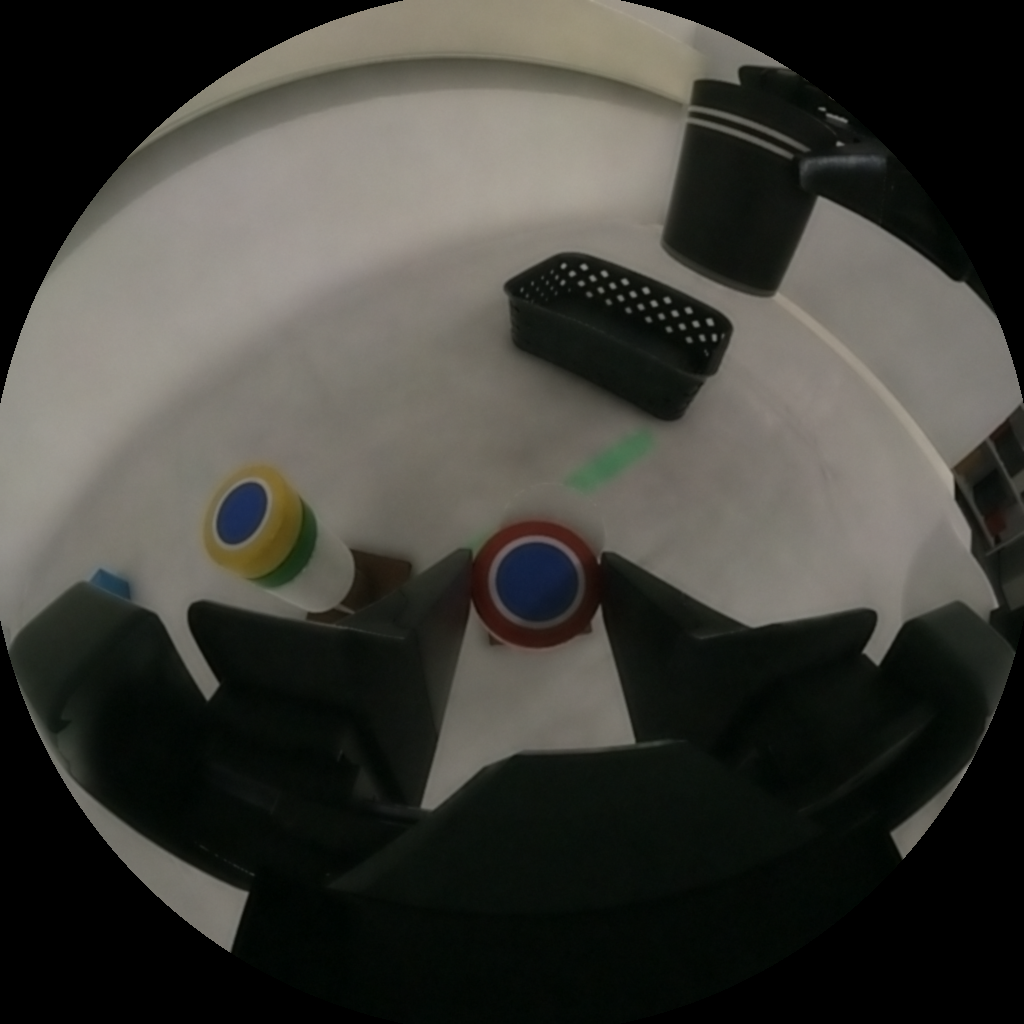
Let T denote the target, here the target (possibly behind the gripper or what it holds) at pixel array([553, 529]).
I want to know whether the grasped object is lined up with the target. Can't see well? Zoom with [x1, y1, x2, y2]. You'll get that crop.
[340, 450, 700, 810]
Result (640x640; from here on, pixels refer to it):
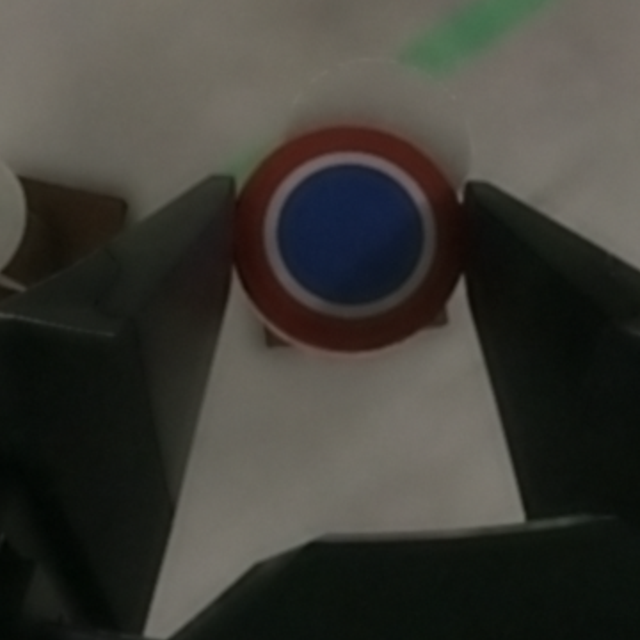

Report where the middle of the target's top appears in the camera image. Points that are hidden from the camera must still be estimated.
(379, 140)

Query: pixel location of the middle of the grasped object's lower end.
(344, 250)

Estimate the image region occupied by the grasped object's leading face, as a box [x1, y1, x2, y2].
[236, 151, 450, 358]

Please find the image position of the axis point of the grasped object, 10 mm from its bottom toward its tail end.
(349, 236)

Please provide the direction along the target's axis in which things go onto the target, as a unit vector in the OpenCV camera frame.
[-0.01, 0.45, 0.89]

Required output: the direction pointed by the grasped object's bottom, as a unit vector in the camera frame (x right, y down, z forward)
[-0.02, 0.44, 0.90]

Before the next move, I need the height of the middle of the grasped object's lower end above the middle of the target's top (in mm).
1.6

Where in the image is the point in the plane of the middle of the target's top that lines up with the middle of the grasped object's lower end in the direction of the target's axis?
(344, 252)

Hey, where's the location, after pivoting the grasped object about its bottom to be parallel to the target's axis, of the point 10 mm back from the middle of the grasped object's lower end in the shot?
(349, 236)

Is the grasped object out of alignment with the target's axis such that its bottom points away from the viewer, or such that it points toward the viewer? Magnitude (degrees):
0 deg

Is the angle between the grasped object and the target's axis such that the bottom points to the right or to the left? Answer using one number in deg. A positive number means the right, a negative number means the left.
0

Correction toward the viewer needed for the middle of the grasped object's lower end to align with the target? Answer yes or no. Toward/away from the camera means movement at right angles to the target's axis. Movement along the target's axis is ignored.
no

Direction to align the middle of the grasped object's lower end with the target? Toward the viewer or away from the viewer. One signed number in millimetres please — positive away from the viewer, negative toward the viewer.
+24.5
